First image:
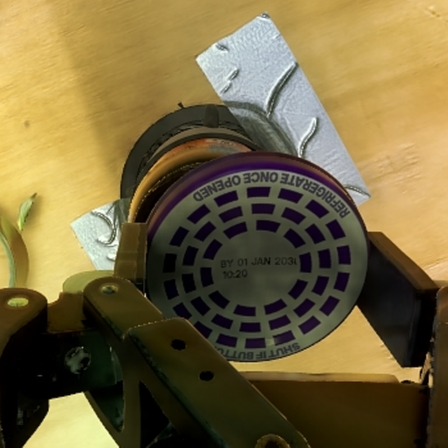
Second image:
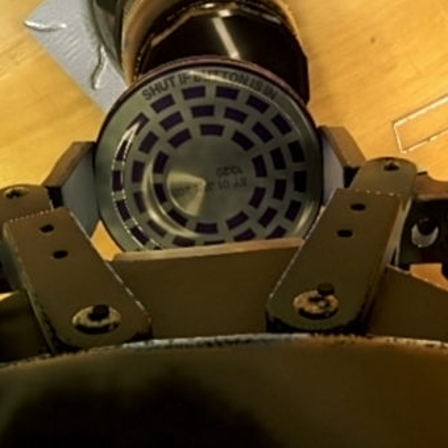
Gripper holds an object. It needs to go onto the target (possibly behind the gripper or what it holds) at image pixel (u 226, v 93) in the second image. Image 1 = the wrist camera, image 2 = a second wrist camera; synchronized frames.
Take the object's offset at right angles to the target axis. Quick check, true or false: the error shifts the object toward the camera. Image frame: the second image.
False
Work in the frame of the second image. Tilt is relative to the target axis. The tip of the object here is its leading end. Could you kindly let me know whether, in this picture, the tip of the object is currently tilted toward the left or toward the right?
The tip is tilted toward the right.
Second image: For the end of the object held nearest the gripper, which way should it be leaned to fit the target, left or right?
right
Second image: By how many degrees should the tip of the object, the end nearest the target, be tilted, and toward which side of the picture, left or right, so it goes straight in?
2° to the left
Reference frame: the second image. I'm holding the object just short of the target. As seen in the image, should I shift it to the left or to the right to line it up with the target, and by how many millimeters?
To the right, 12 mm
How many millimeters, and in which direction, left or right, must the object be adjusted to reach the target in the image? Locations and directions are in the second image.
12 mm, right
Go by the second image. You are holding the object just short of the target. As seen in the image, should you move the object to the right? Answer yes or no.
Yes
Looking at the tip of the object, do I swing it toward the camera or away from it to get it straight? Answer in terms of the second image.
Toward
